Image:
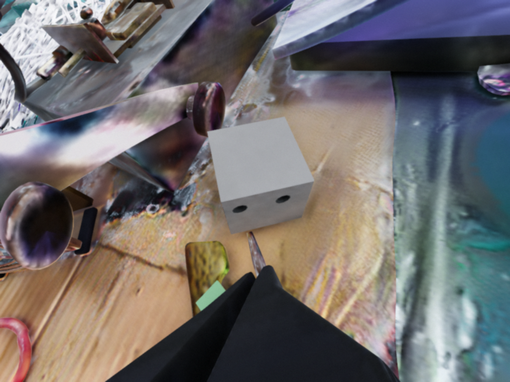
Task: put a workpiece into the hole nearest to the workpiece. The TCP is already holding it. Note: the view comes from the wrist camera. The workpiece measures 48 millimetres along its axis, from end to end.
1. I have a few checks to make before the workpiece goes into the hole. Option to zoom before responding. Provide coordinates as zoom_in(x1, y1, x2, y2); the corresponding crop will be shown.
zoom_in(190, 190, 300, 300)
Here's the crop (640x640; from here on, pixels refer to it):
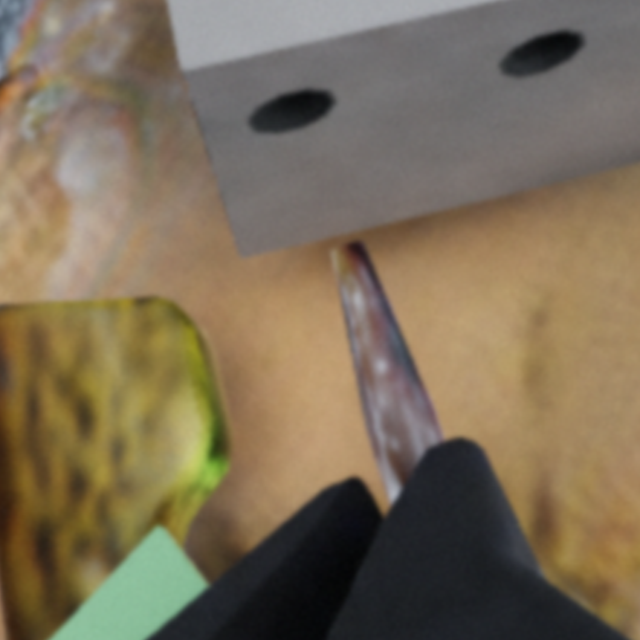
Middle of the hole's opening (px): (292, 111)
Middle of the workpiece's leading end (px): (346, 245)
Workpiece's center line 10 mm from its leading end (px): (383, 366)
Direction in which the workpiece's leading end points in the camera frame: [-0.29, -0.83, 0.47]
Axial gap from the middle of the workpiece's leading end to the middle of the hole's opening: 13.9 mm
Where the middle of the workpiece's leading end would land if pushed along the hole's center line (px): (309, 96)
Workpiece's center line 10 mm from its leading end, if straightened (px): (376, 366)
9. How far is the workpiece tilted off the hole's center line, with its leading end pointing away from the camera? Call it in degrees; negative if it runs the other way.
-3
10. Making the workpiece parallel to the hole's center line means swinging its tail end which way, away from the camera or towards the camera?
Towards
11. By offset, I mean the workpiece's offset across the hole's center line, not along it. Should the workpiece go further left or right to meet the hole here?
left
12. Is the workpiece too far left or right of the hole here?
right
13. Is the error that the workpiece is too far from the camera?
No
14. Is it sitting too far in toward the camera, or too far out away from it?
Too far in toward the camera
